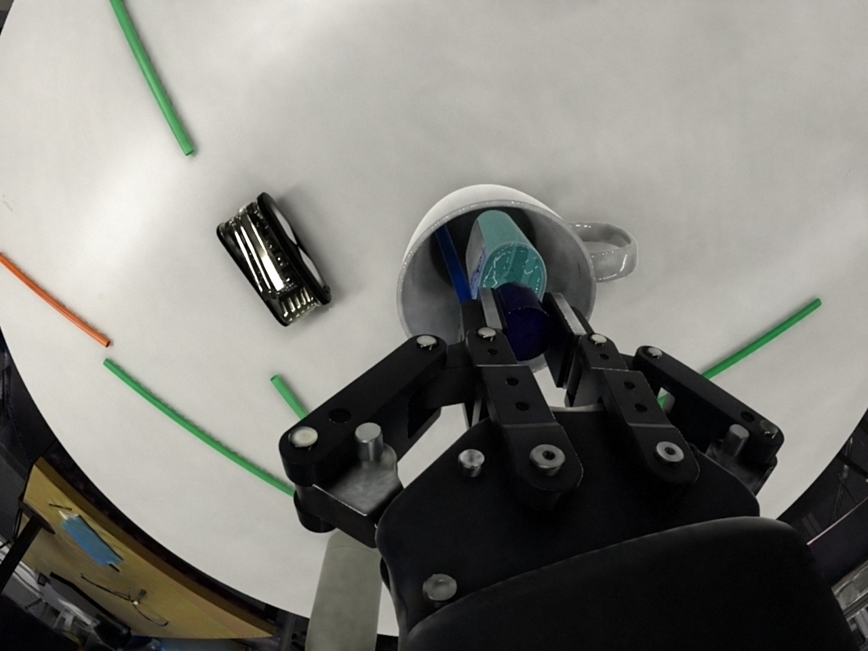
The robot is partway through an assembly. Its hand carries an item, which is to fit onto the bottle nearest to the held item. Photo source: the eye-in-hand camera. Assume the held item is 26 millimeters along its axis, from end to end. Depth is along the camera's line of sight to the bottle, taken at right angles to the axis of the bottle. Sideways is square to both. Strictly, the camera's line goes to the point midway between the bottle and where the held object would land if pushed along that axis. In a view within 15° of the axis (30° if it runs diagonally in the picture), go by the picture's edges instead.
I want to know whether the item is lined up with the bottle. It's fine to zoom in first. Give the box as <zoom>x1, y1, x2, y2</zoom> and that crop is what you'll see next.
<zoom>450, 250, 570, 370</zoom>
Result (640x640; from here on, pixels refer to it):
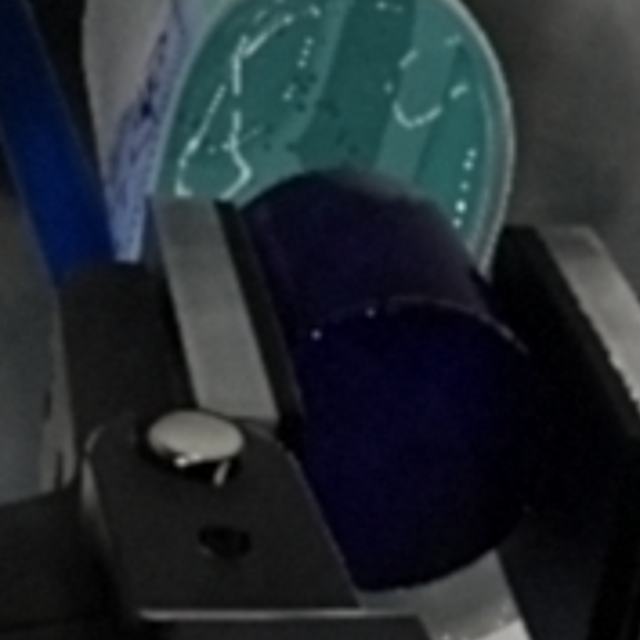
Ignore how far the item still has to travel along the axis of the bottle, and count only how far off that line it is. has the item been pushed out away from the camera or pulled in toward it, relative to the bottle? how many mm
pulled in toward the camera, 4 mm
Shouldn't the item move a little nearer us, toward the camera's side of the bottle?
No
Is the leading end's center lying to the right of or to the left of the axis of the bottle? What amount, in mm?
Left, 1 mm
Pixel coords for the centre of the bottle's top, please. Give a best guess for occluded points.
[332, 273]
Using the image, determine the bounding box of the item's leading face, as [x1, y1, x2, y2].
[194, 165, 470, 420]
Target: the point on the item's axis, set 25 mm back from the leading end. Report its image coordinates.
[391, 446]
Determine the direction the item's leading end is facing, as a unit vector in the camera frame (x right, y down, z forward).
[0.01, -0.46, 0.89]
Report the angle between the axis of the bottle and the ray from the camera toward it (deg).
26°
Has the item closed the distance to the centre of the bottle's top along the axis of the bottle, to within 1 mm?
No
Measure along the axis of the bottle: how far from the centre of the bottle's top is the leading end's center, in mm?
13 mm
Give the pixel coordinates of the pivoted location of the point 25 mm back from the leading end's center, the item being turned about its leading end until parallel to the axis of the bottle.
[386, 448]
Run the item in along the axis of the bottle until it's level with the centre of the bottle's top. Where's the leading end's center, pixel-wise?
[311, 234]
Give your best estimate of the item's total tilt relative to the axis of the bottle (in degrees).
1°
